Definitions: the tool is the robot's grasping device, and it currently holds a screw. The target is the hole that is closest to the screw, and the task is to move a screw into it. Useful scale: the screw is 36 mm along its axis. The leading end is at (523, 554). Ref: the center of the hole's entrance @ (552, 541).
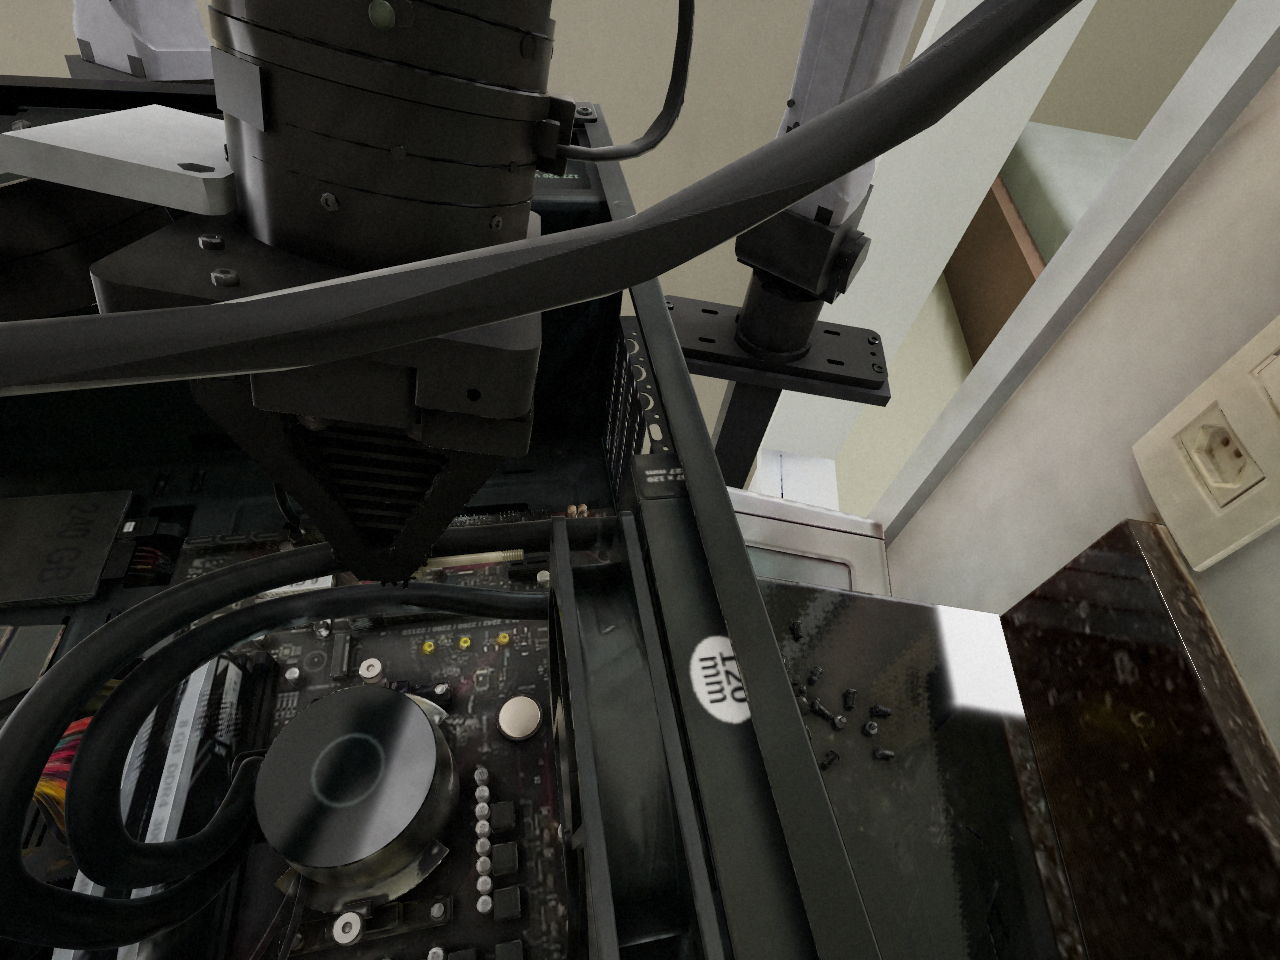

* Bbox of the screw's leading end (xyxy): [523, 548, 524, 559]
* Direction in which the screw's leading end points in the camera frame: [0.98, -0.08, 0.20]
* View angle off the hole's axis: 87.0°
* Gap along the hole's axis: 8.9 mm
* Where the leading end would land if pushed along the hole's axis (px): (552, 551)
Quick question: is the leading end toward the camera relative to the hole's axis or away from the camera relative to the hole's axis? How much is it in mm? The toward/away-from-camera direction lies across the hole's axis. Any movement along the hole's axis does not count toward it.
Hard to tell from this view: somewhere between 3.0 mm away and 27.0 mm away. A closer look or another angle would help.
